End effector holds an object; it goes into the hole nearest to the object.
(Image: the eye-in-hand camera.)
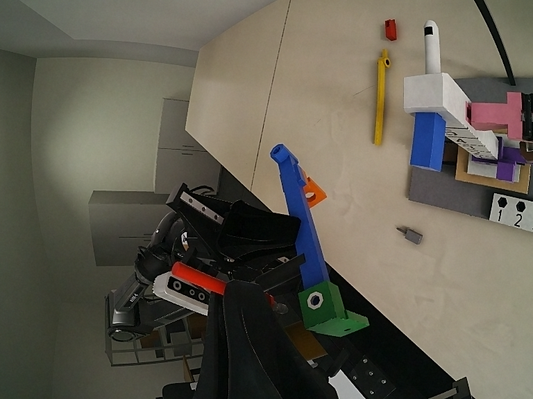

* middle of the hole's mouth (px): (315, 300)
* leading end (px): (286, 310)
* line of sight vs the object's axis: 39.0°
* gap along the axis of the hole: 11.1 mm
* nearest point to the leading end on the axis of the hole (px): (305, 296)
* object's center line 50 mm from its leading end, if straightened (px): (224, 288)
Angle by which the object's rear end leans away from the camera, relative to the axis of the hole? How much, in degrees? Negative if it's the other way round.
+0.5
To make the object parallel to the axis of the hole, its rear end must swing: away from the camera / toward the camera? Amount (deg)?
toward, 0.5°
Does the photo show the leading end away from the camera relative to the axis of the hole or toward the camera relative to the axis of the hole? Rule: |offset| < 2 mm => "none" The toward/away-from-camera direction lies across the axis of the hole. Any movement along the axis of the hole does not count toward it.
away
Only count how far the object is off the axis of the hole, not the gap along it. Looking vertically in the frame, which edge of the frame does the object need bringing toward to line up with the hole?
The top edge
